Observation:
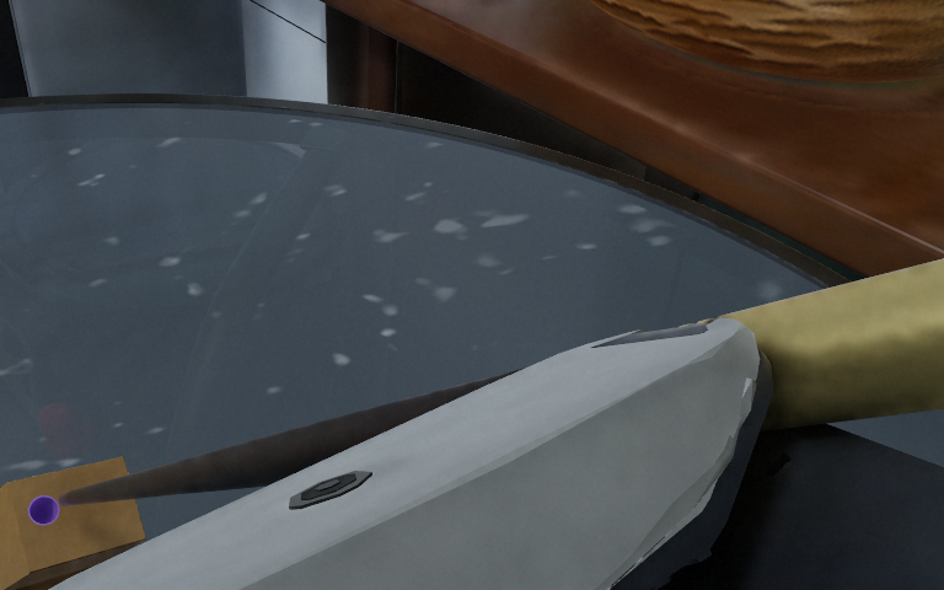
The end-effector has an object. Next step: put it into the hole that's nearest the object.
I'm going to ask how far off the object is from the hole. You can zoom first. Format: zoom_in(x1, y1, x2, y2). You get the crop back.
zoom_in(0, 430, 130, 560)
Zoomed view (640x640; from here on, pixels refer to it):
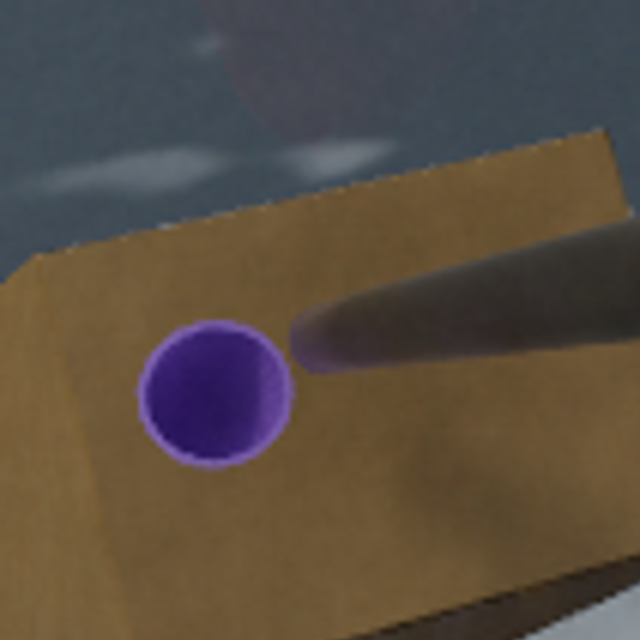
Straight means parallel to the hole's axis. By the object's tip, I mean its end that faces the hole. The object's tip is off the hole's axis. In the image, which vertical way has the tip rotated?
Up
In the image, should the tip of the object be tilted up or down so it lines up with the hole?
down
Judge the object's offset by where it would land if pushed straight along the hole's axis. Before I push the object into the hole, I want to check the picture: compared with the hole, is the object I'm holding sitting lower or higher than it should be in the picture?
higher
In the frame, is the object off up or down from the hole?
up
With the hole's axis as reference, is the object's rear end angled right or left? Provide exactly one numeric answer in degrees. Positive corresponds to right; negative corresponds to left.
-2.1
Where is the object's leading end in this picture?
(322,338)
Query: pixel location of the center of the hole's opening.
(216,393)
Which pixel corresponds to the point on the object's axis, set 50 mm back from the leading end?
(616,282)
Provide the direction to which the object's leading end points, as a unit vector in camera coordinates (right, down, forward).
[-0.59, 0.22, 0.78]
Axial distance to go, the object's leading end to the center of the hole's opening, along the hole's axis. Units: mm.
7.0 mm
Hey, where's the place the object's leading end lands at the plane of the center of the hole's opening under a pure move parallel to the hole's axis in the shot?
(275,372)
